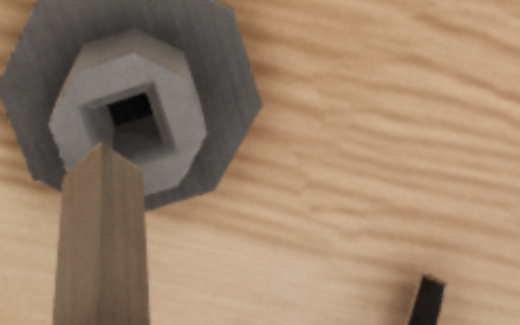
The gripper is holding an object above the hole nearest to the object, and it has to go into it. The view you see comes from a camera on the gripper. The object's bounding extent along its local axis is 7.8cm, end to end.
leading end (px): (103,166)
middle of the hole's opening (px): (128,129)
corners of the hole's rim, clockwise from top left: (81,107), (151,84), (174,151), (105,173)
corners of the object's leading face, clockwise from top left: (64,168), (101,135), (142,164), (105,195)
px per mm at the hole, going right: 6.1
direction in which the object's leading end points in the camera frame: [-0.05, -0.56, 0.83]
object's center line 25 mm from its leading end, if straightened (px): (91,251)
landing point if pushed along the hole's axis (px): (111,106)
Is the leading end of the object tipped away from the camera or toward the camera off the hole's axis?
toward
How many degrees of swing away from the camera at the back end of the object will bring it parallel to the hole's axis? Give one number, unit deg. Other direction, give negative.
-18.5
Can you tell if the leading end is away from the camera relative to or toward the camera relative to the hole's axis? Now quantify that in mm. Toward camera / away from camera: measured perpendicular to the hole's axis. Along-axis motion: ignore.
toward, 4 mm
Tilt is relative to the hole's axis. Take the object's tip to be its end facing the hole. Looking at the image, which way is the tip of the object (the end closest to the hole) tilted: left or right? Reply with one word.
left
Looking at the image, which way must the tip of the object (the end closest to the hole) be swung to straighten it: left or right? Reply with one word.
right
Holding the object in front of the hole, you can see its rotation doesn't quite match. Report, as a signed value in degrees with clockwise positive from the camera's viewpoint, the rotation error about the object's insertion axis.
-28.9 degrees
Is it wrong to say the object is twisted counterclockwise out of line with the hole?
No
